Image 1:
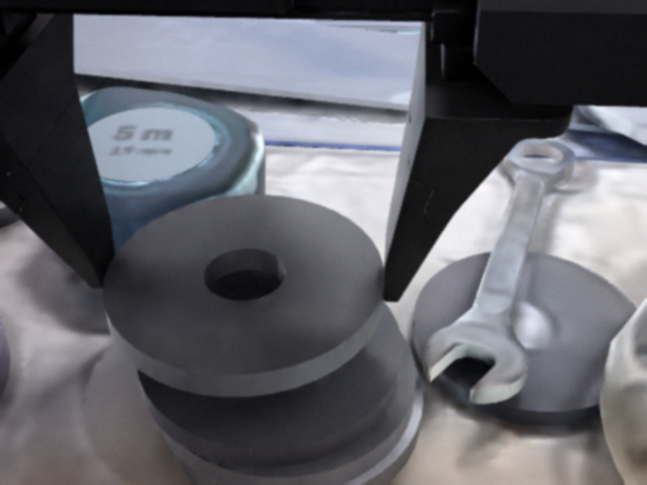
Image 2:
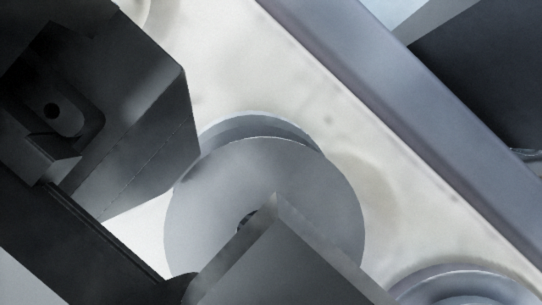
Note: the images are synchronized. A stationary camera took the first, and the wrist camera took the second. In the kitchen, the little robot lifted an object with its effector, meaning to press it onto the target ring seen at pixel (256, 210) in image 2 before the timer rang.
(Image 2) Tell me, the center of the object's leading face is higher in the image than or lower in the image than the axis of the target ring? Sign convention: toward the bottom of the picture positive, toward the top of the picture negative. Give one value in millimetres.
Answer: +5

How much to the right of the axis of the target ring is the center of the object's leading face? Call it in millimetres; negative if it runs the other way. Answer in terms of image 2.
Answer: +3

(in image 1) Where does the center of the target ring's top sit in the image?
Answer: (269,342)

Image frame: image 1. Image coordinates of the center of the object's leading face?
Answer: (246,295)

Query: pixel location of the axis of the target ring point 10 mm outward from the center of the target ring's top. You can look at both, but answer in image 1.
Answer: (268,316)

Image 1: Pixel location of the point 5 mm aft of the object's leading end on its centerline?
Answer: (245,281)

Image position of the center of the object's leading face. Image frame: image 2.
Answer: (264,231)

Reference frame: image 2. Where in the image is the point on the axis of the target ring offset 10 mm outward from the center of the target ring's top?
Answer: (256,215)

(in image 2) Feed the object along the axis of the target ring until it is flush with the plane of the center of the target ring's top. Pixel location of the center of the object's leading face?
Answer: (264,221)

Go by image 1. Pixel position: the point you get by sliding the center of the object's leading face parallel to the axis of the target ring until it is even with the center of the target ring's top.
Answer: (249,338)
